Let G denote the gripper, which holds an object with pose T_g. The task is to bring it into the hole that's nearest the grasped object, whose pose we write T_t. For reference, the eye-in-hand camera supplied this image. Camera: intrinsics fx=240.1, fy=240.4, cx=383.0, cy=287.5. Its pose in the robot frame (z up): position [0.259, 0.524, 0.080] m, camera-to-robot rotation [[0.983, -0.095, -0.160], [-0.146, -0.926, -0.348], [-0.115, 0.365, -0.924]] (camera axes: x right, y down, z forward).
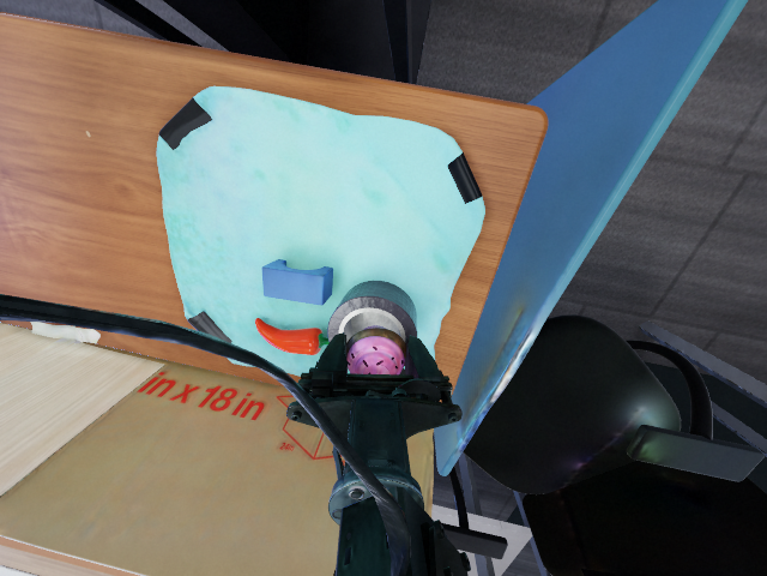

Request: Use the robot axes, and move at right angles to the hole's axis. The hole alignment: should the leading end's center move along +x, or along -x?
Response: -x

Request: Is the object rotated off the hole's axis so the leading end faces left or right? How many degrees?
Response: Left, 9°

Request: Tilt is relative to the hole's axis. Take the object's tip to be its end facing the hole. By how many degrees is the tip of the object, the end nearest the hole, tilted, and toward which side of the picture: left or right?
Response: 9° to the left

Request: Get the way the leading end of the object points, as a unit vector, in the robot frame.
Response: [-0.16, 0.03, -0.99]
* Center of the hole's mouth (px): x=371, y=338
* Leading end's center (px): x=375, y=339
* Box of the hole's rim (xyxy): [343, 312, 400, 362]
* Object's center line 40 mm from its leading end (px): x=375, y=370
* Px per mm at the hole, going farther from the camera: 0.9
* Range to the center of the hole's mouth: 22.4 cm
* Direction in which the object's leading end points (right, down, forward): [-0.04, -0.37, 0.93]
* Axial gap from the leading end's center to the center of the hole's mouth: 2.6 mm
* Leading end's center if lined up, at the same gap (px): x=371, y=339
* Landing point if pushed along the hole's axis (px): x=375, y=337
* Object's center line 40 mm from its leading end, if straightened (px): x=367, y=369
